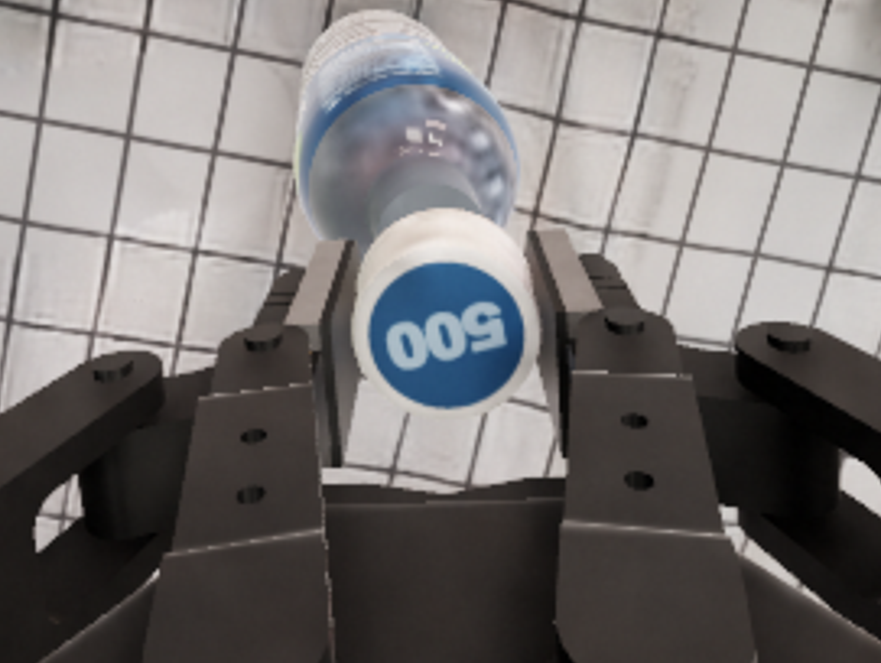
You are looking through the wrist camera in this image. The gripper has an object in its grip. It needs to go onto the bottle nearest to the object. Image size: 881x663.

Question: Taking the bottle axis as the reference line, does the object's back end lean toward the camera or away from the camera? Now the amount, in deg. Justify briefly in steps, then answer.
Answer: If it were straight, the object would be seen about 26° from end-on
It's seen about 23° from end-on
Its back end leans 26 - 23 = 3° toward the camera, so its leading end points away from the camera
Answer: 3° toward

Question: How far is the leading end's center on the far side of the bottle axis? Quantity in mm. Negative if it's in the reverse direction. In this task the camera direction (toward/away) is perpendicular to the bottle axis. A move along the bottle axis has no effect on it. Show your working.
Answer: Leading end at [444, 292], bottle at [432, 237]
Gap along the axis ≈ 39.8 mm
Pushed straight on, it lands at [418, 217]
Its miss has a component of 23.4 px toward the camera
Scale that way ≈ 4.22 px/mm
Offset = 23.4 / 4.22 = 5.5 mm
Answer: -5.5
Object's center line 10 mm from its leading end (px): [445, 316]
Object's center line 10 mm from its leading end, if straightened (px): [452, 318]
